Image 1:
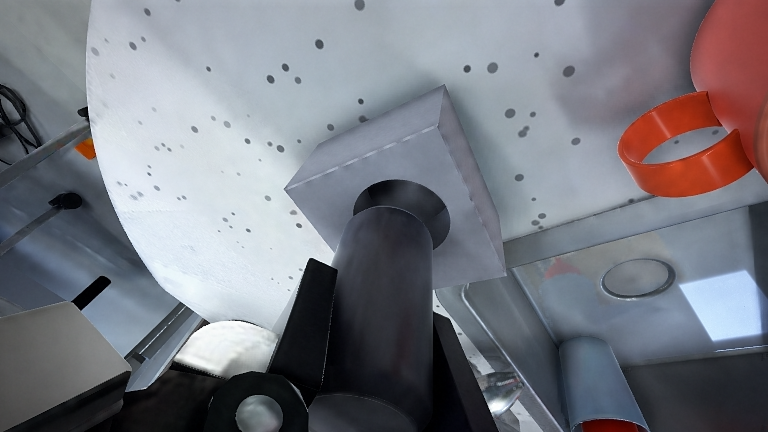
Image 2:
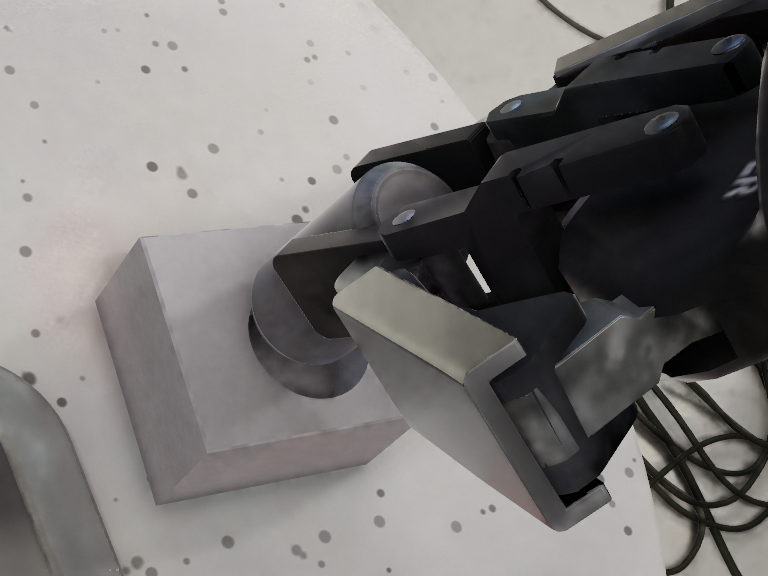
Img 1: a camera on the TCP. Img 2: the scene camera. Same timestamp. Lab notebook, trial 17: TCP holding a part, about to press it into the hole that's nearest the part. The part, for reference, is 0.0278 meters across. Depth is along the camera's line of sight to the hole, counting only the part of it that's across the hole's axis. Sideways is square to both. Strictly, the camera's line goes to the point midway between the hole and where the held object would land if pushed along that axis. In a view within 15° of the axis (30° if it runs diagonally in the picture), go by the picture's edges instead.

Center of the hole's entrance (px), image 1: (400, 221)
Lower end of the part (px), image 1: (388, 236)
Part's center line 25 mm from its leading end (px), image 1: (377, 298)
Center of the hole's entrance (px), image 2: (309, 337)
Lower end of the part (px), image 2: (298, 313)
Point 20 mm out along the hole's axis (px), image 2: (347, 298)
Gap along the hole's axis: 2.8 mm
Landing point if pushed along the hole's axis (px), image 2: (294, 318)
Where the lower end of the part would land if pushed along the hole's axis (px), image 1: (389, 230)
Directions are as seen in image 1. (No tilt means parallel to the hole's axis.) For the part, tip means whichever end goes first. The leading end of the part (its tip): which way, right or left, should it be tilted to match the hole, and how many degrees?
Right, 3°
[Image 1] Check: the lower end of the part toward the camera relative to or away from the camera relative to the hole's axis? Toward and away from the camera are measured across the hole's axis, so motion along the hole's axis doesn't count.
Away
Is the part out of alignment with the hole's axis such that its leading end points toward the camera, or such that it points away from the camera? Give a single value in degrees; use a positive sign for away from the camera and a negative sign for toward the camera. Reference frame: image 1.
4
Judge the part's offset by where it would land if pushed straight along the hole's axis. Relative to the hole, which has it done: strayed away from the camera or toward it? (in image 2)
away
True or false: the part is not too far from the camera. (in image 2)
False
